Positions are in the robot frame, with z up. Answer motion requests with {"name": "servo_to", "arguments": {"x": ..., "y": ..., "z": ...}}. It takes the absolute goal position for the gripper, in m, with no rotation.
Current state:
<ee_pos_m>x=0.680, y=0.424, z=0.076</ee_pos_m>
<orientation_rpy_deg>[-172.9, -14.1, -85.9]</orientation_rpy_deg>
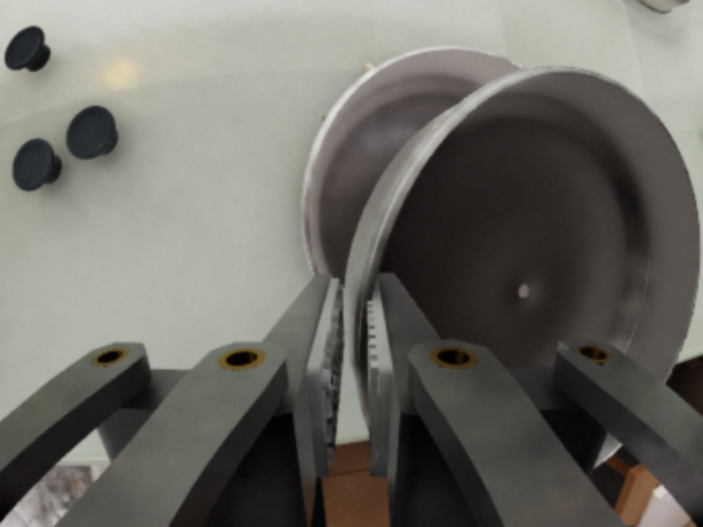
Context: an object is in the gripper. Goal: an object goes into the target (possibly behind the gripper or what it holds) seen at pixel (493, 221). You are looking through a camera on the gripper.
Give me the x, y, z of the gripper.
x=0.680, y=0.424, z=0.076
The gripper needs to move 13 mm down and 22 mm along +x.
{"name": "servo_to", "arguments": {"x": 0.702, "y": 0.424, "z": 0.063}}
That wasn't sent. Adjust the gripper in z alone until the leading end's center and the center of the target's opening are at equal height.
{"name": "servo_to", "arguments": {"x": 0.680, "y": 0.424, "z": 0.062}}
